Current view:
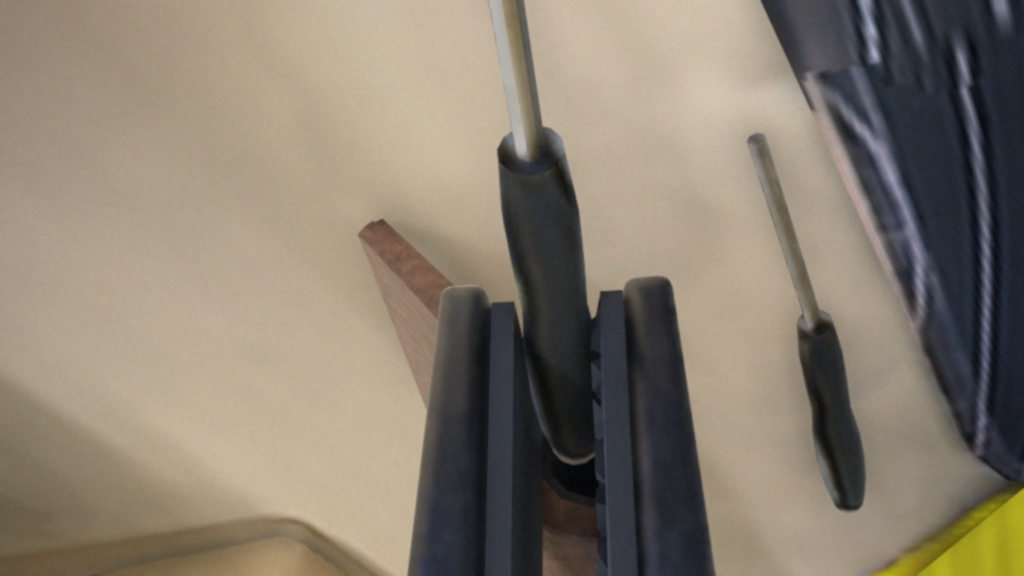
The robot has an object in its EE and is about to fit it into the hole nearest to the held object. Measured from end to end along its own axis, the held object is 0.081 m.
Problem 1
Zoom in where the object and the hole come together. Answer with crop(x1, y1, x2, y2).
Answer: crop(390, 170, 750, 530)
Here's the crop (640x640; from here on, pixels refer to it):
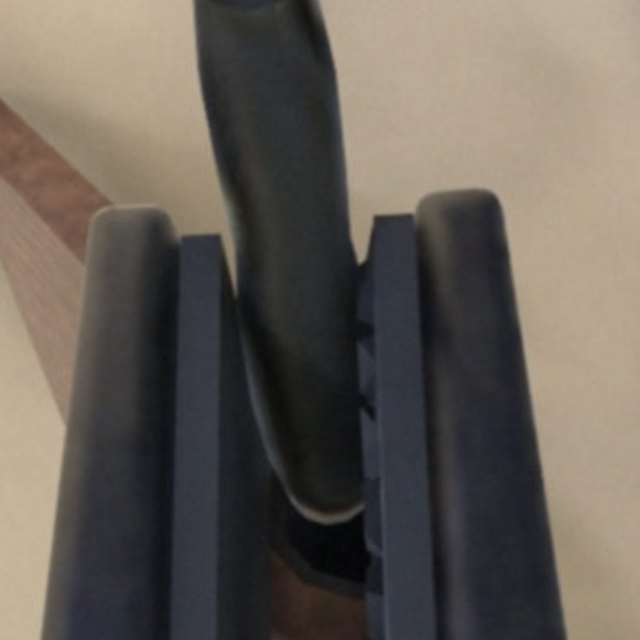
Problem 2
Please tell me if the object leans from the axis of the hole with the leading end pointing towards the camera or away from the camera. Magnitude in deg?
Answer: 6° away
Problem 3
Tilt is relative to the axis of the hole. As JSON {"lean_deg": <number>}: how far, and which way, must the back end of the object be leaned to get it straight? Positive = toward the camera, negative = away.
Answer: {"lean_deg": -6}
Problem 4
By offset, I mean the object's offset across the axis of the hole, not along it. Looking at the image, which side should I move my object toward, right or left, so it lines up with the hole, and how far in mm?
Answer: Right, 2.1 mm
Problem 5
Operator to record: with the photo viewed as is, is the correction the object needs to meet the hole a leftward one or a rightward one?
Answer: Rightward
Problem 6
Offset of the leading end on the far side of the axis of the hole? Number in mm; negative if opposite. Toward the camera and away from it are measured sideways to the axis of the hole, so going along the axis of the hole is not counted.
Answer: -0.2
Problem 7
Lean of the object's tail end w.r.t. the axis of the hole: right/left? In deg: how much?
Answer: 1° right
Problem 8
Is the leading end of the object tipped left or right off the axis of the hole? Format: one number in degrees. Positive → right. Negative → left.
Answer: -1
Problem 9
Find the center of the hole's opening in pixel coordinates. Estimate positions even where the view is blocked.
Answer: (369, 501)
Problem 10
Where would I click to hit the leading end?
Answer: (330, 486)
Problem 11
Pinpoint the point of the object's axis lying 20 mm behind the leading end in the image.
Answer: (303, 312)
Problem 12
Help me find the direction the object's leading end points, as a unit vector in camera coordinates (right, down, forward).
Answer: [0.12, 0.57, 0.82]
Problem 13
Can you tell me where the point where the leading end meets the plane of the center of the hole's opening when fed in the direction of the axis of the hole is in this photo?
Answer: (335, 510)
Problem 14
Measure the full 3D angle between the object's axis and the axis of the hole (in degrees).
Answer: 6
